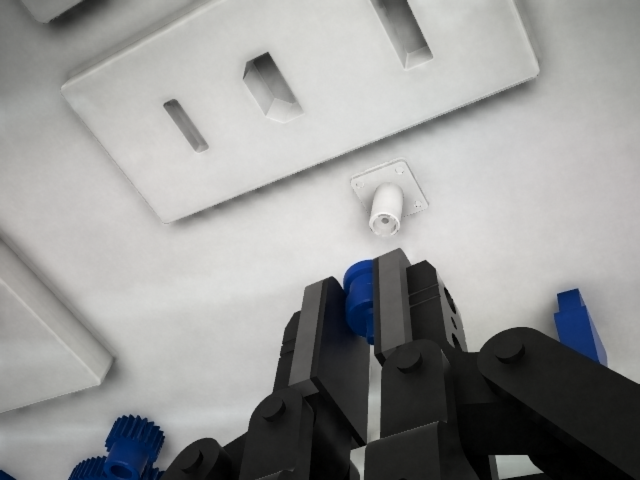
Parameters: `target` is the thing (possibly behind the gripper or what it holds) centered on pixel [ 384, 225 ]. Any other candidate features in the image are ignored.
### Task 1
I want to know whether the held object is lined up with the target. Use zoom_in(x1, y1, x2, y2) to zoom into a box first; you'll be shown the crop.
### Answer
zoom_in(280, 190, 460, 370)
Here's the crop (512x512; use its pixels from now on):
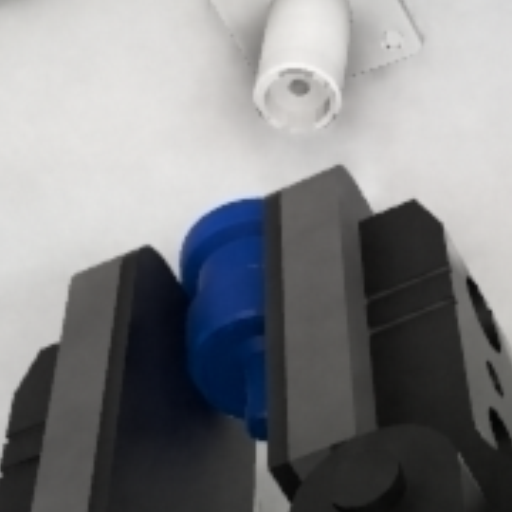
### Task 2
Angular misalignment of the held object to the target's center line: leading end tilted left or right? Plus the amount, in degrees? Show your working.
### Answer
Leading end at (258, 255)
10 mm back along its center line: (262, 331)
If it were straight, that would be at (246, 331)
The difference has a component of 16.6 px right
At about 11.72 px/mm, that's 16.6 / 11.72 = 1.4 mm
Its back end leans asin(1.4 / 10) = 8° that way, so its leading end points left
Answer: left, 8°
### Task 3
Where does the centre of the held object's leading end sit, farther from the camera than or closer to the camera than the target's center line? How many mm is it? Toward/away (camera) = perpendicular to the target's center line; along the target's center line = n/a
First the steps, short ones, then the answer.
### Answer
Leading end at (258, 255), target at (296, 100)
Gap along the axis ≈ 17.8 mm
Pushed straight on, it lands at (278, 135)
Its miss has a component of 37.1 px farther from the camera
Scale that way ≈ 8.3 px/mm
Offset = 37.1 / 8.3 = 4.5 mm
Answer: farther, 4.5 mm
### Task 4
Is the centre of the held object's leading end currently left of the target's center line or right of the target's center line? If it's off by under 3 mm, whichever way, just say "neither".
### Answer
neither
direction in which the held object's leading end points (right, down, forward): [0.02, -0.60, 0.80]
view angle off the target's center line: 37°
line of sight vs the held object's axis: 41°
